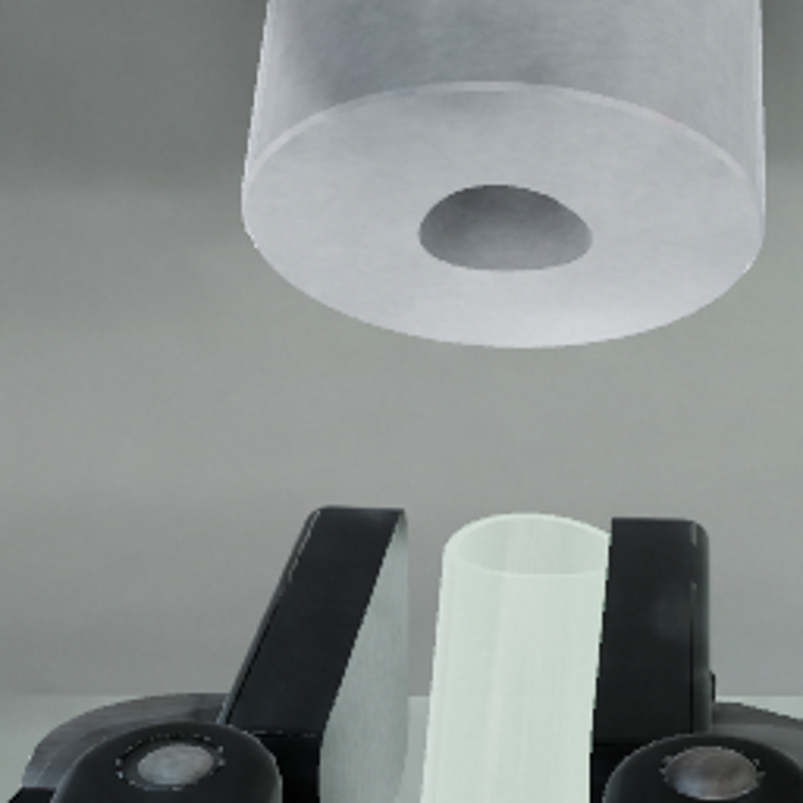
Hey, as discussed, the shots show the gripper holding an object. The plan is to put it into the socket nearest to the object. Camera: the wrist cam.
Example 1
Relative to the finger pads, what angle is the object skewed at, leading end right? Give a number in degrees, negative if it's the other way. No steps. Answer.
0

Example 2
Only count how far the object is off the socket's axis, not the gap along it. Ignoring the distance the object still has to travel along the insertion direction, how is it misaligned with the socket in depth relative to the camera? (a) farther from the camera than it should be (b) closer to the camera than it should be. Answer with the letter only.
b

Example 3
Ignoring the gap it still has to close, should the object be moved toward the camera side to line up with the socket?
No

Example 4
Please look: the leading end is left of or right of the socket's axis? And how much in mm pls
right, 4.2 mm

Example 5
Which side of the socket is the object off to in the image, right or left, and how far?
Right, 4.2 mm

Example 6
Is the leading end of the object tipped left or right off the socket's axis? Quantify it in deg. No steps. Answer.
right, 1 degree
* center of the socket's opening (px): x=504, y=231
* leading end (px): x=537, y=548
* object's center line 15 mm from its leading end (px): x=525, y=738
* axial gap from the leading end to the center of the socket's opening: 32.0 mm
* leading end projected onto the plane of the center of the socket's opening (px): x=551, y=204
